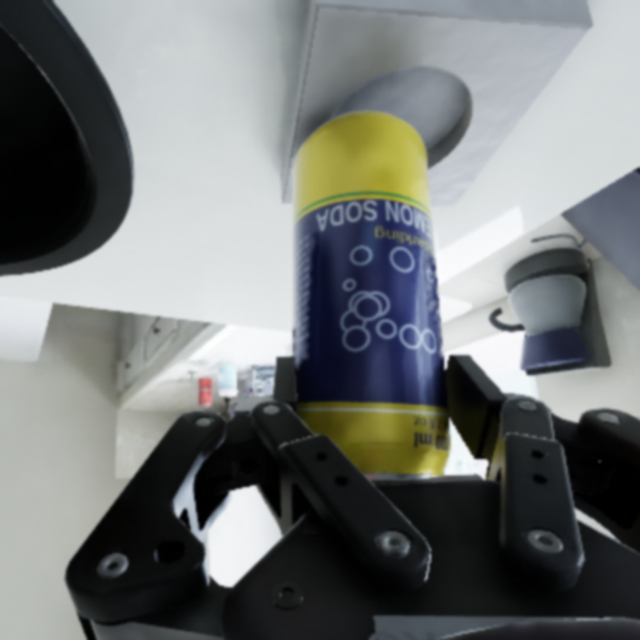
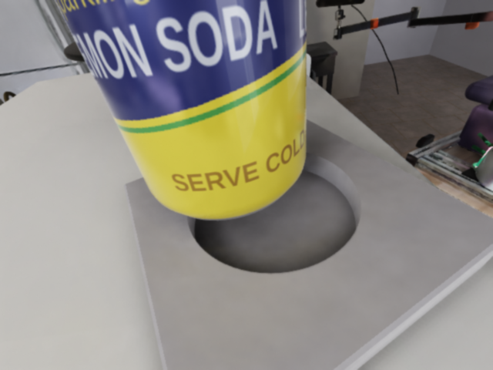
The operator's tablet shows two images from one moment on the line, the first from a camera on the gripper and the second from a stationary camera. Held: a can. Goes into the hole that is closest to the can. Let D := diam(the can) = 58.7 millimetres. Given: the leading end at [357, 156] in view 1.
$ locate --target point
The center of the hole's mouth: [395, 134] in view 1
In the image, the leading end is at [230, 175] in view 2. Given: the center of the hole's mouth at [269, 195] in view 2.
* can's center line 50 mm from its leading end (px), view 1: [361, 255]
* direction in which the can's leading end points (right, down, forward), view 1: [0.01, -0.97, 0.24]
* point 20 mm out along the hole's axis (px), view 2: [266, 150]
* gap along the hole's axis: 4.3 mm
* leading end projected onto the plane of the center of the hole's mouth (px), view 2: [231, 183]
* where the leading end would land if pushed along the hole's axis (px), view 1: [356, 148]
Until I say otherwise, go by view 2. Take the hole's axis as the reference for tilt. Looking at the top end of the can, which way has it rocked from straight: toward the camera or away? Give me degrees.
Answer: Away from the camera, 3°
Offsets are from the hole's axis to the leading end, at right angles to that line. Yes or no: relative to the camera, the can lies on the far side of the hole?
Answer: Yes
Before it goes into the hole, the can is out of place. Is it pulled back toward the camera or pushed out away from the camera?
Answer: Pushed out
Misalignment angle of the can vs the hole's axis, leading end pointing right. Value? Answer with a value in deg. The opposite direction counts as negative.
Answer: +1
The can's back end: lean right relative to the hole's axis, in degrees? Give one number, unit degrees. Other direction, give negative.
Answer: -1
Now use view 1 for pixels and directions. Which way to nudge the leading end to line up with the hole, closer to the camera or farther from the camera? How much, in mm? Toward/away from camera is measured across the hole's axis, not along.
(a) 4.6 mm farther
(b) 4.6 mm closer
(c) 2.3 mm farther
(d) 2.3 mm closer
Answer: d
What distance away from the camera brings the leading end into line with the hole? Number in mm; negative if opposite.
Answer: -2.3
